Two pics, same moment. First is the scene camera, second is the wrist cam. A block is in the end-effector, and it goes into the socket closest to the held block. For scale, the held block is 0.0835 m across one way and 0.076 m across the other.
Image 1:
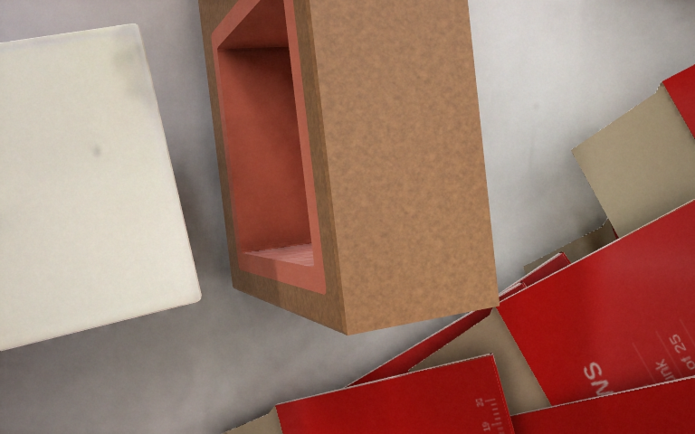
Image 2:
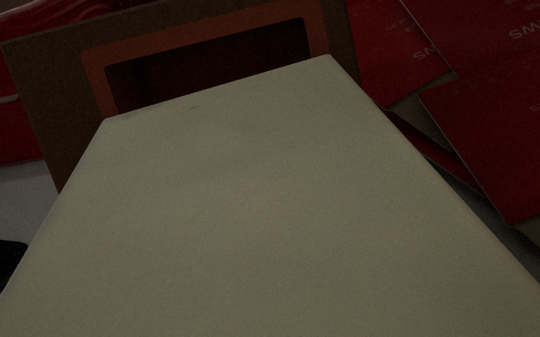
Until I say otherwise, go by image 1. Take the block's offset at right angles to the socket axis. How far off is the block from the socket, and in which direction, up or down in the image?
8.1 mm down
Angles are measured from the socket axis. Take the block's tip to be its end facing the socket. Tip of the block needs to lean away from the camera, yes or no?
Yes
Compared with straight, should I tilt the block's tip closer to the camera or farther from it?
Farther from the camera.
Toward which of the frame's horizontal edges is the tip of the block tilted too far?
Toward the top edge
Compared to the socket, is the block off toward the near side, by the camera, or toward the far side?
Toward the far side, 10.5 mm.
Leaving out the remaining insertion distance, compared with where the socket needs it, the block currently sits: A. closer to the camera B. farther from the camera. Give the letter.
B
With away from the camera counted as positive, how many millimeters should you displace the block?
-10.5 mm
